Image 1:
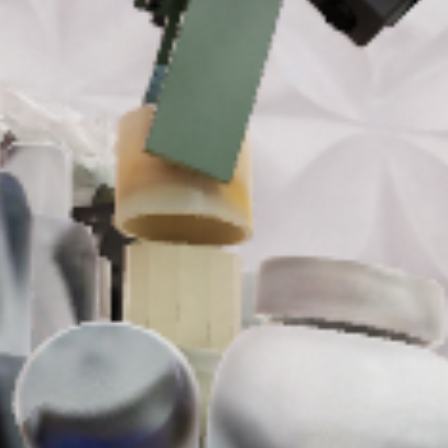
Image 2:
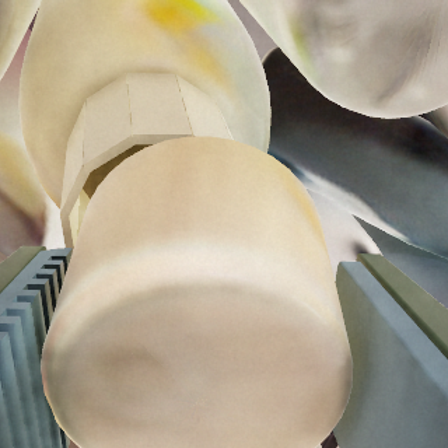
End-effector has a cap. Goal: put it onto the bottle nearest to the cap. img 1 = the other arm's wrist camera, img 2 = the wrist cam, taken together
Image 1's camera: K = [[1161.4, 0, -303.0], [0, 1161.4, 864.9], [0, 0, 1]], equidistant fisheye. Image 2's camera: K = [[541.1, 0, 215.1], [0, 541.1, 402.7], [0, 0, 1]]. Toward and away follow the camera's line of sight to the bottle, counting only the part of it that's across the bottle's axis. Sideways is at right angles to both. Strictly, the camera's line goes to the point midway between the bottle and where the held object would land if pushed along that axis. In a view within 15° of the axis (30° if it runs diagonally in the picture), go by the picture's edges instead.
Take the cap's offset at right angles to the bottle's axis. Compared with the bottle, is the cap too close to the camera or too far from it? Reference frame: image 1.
Too close

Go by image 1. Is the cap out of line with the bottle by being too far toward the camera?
Yes

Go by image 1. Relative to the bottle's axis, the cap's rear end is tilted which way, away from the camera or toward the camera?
Away

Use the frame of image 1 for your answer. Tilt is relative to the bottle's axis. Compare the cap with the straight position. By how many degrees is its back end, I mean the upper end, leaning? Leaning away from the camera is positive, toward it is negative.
+7.3°

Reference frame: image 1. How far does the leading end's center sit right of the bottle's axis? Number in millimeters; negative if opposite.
-0.1
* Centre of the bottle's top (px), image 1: [184, 251]
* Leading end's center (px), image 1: [184, 230]
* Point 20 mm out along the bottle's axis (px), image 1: [185, 184]
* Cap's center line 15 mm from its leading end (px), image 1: [183, 181]
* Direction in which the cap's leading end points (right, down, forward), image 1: [-0.03, 0.95, 0.30]
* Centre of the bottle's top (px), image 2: [164, 237]
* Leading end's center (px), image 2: [202, 260]
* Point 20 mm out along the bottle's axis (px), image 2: [175, 310]
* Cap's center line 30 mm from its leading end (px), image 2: [202, 389]
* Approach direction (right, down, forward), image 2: [-0.14, -0.73, 0.67]
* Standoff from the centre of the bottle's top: 5.4 mm
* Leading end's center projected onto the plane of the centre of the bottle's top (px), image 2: [198, 243]
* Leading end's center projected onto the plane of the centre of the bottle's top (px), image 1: [183, 248]
